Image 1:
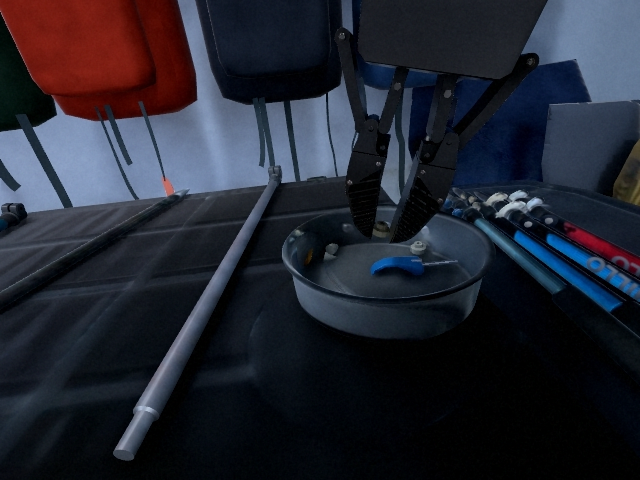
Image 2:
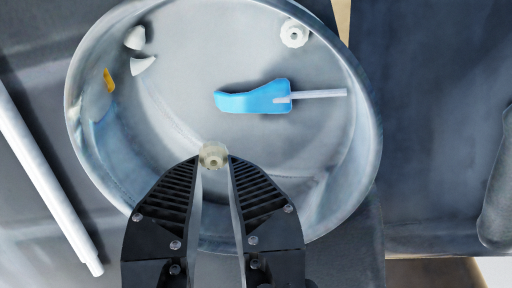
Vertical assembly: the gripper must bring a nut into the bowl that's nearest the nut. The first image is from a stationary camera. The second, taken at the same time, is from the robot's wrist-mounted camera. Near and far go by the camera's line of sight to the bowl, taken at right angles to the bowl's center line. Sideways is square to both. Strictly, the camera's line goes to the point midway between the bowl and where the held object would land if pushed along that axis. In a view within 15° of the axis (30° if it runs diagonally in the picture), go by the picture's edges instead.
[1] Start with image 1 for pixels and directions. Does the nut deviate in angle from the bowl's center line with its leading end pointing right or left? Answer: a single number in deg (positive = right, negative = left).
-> -13
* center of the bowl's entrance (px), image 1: [380, 239]
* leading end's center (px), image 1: [379, 233]
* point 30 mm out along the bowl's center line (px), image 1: [380, 204]
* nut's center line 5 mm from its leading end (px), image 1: [381, 227]
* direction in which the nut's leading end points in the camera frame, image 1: [-0.13, 0.84, 0.52]
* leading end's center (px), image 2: [213, 152]
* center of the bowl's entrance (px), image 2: [217, 148]
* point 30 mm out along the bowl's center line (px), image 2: [203, 185]
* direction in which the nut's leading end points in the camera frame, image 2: [-0.11, -0.56, 0.82]
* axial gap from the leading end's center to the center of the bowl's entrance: 5.1 mm
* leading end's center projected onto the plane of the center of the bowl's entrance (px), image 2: [215, 146]
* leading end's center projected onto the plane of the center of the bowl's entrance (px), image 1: [379, 238]

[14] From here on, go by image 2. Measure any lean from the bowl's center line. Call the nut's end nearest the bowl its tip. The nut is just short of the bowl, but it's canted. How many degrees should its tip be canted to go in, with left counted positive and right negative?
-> -13°

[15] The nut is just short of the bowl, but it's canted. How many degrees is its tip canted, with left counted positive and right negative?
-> +13°

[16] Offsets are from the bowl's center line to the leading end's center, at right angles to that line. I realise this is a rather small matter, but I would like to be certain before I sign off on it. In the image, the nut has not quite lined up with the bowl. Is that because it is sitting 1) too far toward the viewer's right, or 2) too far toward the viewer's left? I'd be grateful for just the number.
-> 2
